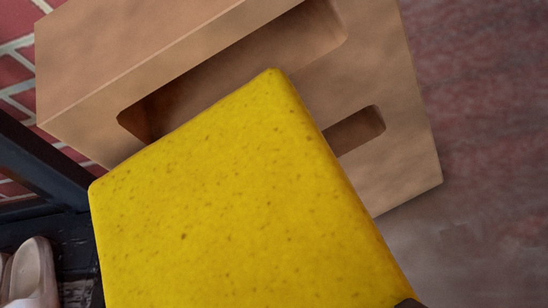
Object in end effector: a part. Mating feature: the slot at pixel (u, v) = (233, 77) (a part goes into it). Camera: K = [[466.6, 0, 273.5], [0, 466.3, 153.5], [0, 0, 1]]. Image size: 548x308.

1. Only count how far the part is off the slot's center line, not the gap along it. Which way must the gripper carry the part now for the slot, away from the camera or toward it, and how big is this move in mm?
Toward the camera, 15.5 mm.

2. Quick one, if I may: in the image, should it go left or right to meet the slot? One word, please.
right

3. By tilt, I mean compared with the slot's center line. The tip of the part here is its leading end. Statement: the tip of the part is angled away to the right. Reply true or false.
false

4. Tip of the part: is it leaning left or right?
Left.
